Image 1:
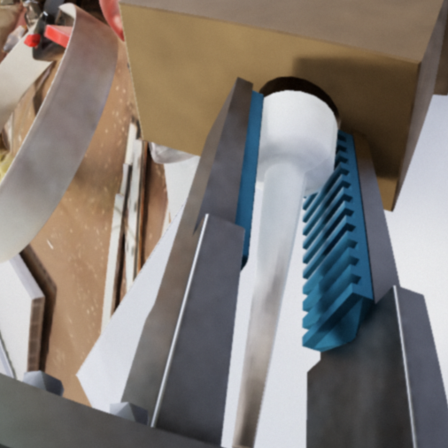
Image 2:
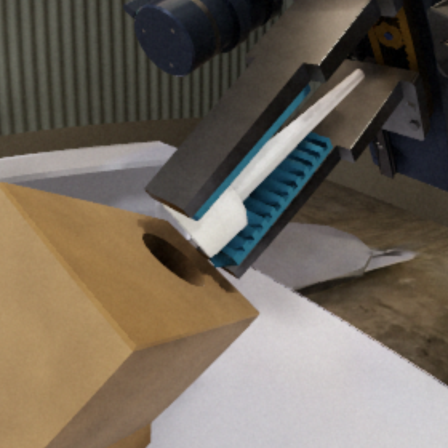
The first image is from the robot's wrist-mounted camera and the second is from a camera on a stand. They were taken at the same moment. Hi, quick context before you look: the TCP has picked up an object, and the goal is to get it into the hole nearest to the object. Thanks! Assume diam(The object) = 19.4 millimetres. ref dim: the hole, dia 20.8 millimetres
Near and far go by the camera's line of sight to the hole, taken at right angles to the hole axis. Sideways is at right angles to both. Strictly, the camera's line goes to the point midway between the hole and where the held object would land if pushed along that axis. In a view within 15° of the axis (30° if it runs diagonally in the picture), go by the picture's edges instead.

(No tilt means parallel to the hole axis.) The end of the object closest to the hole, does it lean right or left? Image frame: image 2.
It leans left.
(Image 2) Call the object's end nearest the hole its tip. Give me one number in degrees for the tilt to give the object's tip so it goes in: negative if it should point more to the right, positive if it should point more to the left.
-9°
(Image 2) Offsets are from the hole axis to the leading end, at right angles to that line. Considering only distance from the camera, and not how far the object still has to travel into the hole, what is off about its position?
It is too far from the camera
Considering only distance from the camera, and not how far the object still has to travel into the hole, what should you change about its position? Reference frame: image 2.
Move it closer to the camera
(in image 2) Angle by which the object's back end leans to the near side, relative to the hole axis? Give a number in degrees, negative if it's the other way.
-14
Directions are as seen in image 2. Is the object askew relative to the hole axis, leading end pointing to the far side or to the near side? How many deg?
14° to the near side
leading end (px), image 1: (293, 124)
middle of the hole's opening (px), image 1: (297, 115)
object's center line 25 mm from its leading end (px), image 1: (280, 212)
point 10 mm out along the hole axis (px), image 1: (281, 140)
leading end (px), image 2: (186, 230)
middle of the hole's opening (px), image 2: (174, 259)
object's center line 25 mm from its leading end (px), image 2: (254, 169)
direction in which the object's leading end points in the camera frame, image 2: [-0.74, 0.66, 0.13]
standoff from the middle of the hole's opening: 7 mm
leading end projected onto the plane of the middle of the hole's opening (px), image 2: (169, 251)
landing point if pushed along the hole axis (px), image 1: (305, 106)
